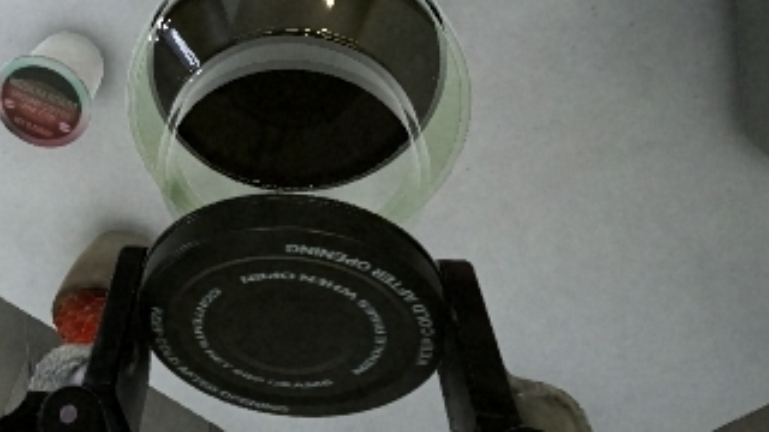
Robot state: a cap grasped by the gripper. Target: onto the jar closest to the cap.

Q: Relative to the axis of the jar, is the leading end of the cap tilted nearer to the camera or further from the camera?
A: nearer

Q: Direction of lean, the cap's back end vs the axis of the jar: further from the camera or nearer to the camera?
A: further

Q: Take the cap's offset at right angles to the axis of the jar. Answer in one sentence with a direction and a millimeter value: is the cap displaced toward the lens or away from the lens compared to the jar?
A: It is displaced 25.3 mm away from the lens.

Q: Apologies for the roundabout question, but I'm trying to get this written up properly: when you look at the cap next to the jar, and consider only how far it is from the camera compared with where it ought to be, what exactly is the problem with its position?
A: It's too far from the camera
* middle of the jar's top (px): (288, 181)
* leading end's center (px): (286, 299)
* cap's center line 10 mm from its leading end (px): (286, 337)
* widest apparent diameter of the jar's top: 276 px
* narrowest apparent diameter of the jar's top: 224 px
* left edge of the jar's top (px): (156, 175)
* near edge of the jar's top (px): (289, 58)
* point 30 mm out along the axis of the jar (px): (286, 274)
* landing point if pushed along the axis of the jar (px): (287, 267)
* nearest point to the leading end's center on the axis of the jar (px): (287, 209)
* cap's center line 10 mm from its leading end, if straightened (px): (286, 333)
